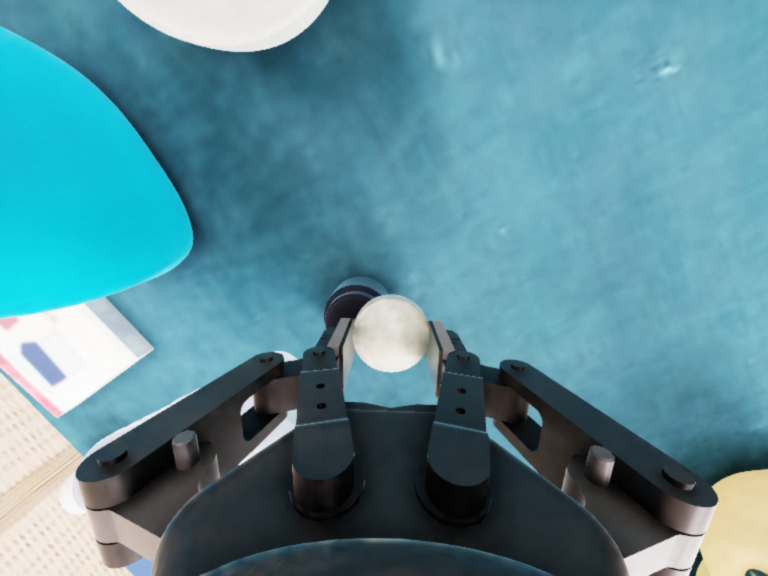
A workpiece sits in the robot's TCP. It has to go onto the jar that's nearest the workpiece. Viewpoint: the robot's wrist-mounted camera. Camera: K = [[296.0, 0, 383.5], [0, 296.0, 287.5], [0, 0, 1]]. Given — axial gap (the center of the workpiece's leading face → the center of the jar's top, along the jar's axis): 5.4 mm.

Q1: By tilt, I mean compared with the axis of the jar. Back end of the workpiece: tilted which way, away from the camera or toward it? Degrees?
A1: Toward the camera, 5°

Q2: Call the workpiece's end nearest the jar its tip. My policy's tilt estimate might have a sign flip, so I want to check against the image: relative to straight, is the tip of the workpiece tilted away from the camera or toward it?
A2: The tip is tilted away from the camera.

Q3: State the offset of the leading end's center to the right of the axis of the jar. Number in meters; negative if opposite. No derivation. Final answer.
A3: 0.0203

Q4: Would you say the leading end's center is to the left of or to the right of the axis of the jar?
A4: right
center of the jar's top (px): (354, 324)
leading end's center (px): (390, 329)
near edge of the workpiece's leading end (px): (397, 294)
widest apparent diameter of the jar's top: 61 px
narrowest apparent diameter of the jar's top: 56 px
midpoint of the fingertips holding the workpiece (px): (390, 340)
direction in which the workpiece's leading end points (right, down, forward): [0.03, -0.19, 0.98]
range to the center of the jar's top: 16.9 cm
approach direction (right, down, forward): [0.03, -0.27, 0.96]
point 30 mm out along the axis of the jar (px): (346, 349)
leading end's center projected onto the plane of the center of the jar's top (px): (391, 326)
